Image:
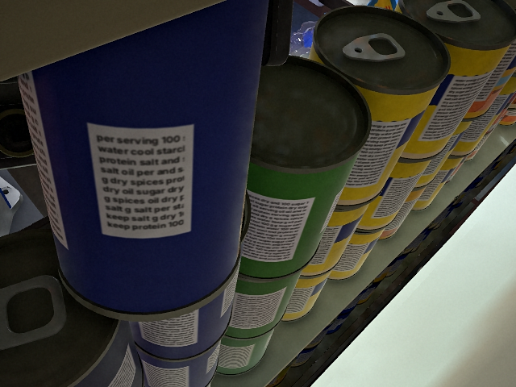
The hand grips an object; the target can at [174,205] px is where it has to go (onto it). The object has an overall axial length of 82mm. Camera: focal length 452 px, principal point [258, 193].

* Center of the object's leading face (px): [152, 247]
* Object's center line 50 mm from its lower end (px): [146, 95]
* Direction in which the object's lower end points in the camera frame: [-0.11, 0.78, 0.61]
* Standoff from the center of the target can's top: 6.5 mm
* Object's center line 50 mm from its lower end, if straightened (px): [141, 127]
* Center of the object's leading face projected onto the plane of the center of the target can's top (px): [153, 258]

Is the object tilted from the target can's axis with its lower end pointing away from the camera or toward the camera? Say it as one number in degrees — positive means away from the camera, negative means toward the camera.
-14.0

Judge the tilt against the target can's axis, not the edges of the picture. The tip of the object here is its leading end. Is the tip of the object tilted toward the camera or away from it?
toward

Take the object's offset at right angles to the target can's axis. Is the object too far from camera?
No

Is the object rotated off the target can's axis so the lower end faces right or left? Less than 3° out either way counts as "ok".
ok

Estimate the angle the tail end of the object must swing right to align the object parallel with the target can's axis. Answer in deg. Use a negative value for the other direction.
-1.3

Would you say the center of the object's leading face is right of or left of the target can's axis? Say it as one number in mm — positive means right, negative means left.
-7.4

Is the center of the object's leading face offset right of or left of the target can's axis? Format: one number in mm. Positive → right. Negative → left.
-7.4
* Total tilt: 14.1°
